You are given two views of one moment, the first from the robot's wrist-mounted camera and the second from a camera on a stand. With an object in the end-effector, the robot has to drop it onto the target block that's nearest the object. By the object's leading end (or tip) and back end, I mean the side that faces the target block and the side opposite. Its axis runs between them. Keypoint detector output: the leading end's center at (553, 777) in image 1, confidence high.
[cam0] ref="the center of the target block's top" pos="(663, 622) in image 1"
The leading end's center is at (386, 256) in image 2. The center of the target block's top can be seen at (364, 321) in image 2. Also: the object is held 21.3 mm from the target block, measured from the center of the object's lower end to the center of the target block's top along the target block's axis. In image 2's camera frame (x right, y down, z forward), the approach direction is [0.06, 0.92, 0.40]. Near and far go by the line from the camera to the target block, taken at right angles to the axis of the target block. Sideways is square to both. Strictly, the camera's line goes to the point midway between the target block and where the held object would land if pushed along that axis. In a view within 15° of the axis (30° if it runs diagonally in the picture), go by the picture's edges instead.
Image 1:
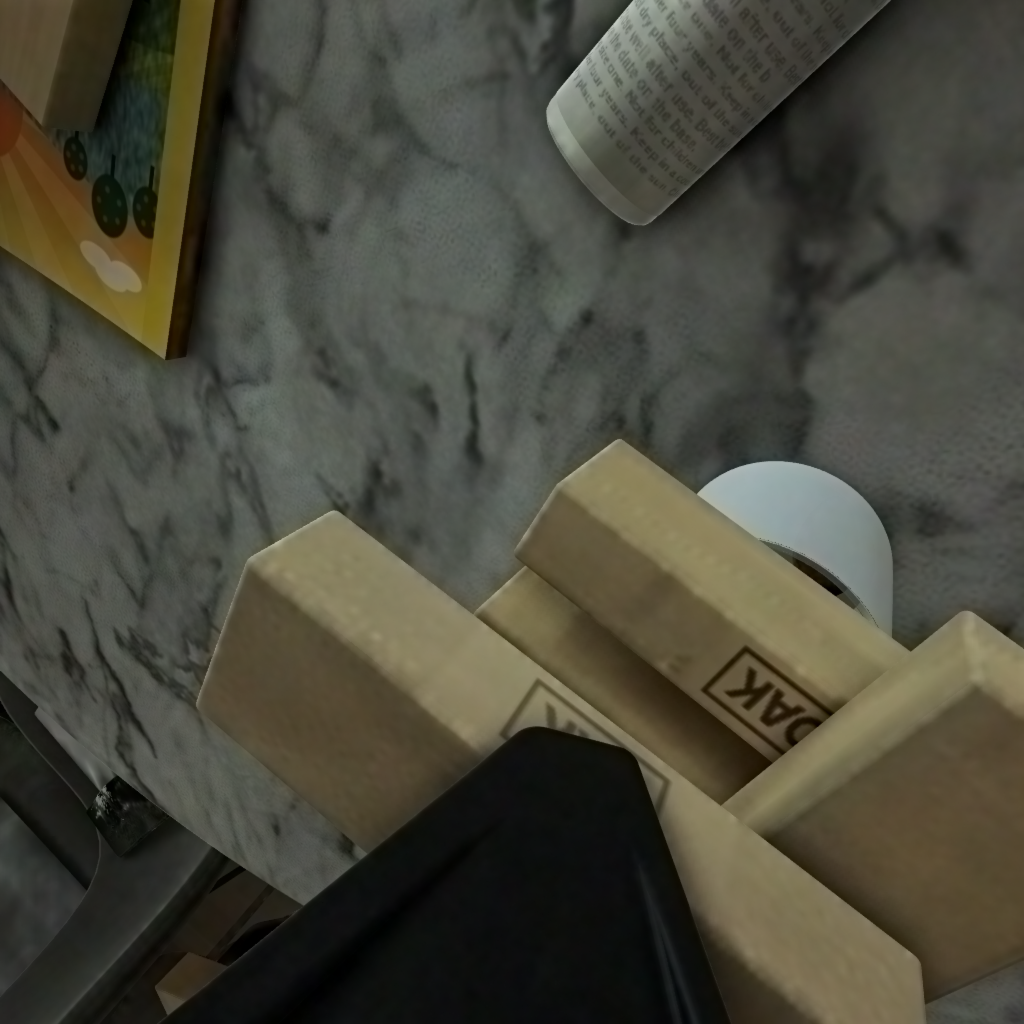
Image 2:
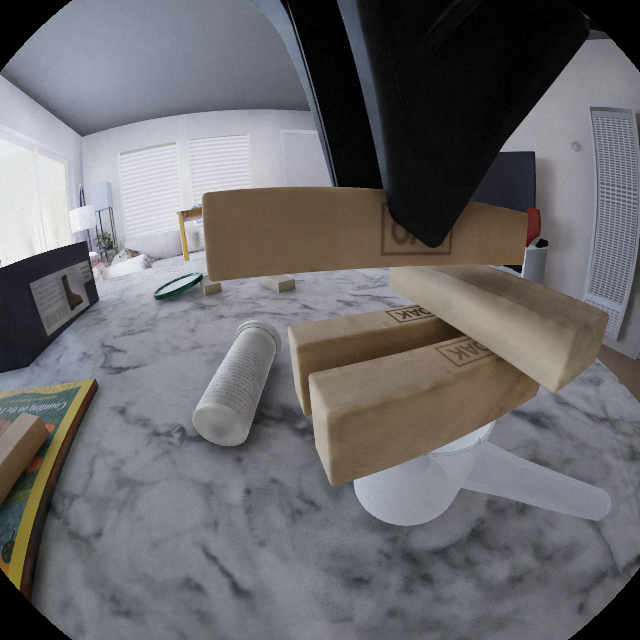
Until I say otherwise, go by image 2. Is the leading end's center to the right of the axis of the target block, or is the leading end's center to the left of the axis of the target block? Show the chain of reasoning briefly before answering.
Leading end at (386, 256), target block at (364, 321)
Gap along the axis ≈ 21.3 mm
Pushed straight on, it lands at (384, 339)
Its miss has a component of 20.2 px right
Scale that way ≈ 3.63 px/mm
Offset = 20.2 / 3.63 = 5.6 mm
Answer: right

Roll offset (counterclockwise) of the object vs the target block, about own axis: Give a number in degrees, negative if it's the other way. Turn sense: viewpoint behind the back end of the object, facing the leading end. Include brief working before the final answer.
Across its leading end, its midline runs from (214, 269) to (492, 256)
Matched to the target block, that would run from (214, 269) to (492, 256)
So it's rolled about 0°
Answer: 0

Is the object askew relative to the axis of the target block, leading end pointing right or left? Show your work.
Leading end at (386, 256)
10 mm back along its center line: (387, 213)
If it were straight, that would be at (386, 213)
The difference has a component of 1.6 px right
At about 4.45 px/mm, that's 1.6 / 4.45 = 0.4 mm
Its back end leans asin(0.4 / 10) = 2° that way, so its leading end points left
Answer: left

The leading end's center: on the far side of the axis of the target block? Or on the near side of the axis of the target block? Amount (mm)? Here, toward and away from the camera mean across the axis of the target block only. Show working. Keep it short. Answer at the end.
Image 2: leading end at (386, 256), target block at (364, 321)
Image 1: leading end at (553, 777), target block at (663, 622)
Let g be the gap along the axis, d the offset away from image 2's camera, and s the offset to the right in image 2
s ≈ 5.6 mm
In image 2 it looks 15.0 mm out along the axis: 0.91 g + 0.41 d - 0.02 s = 15.0
In image 1 it looks 21.6 mm out along the axis: 0.54 g - 0.69 d + 0.48 s = 21.6
Solving: g = 21.4 mm, d = -10.7 mm
Answer: near side, 10.7 mm

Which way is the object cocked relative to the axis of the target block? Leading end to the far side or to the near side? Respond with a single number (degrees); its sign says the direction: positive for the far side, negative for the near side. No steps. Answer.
-2

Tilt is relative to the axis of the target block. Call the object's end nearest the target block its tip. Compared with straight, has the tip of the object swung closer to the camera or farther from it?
closer
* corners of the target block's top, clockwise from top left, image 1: (558, 479), (847, 700), (768, 765), (508, 557)
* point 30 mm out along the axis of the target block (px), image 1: (575, 769)
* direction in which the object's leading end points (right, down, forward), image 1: [0.41, -0.35, 0.84]
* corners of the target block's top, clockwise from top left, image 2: (286, 324), (413, 303), (439, 319), (296, 347)
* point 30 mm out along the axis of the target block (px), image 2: (363, 216)
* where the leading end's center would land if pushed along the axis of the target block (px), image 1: (615, 678)
